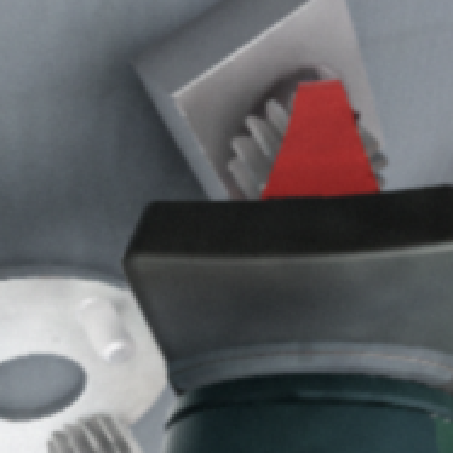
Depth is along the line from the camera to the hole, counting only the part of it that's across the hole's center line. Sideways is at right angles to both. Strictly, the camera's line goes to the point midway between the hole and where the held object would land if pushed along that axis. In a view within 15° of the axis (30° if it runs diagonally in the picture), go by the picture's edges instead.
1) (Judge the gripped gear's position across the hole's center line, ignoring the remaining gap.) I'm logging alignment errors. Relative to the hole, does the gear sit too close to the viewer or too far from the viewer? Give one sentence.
It sits too close to the viewer.
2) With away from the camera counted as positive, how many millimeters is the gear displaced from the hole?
-8.6 mm
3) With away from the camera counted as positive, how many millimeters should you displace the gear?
8.6 mm
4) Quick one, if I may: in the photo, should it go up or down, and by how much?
Up, 6.7 mm
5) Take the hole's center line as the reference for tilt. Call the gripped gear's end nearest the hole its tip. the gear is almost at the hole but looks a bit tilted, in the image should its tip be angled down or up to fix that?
its tip should be angled down.
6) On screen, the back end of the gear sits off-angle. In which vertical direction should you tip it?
Up
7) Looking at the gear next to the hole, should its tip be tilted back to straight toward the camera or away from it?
Its tip should be tilted back toward the camera.
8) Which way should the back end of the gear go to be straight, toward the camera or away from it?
Away from the camera, by 9°.
